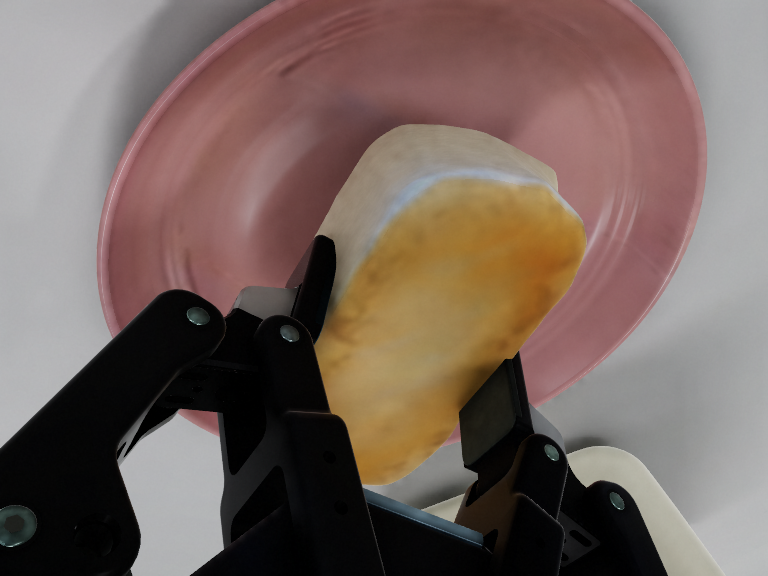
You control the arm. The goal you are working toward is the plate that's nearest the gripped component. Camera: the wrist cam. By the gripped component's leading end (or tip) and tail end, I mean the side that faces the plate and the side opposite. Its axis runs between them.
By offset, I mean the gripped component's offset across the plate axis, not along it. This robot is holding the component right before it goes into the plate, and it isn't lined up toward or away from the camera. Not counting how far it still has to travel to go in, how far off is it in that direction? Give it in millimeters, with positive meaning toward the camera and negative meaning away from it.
+13.9 mm
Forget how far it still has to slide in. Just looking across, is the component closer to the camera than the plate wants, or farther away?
closer
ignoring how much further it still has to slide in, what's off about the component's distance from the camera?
it's too close
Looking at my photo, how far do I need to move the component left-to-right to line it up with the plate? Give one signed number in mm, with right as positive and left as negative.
+10.6 mm
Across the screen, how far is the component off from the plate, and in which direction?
10.6 mm to the left
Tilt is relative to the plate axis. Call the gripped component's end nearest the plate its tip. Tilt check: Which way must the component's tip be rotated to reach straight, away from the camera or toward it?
The tip must be rotated 5.6° toward the camera.
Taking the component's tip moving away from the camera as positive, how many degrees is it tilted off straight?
5.6°
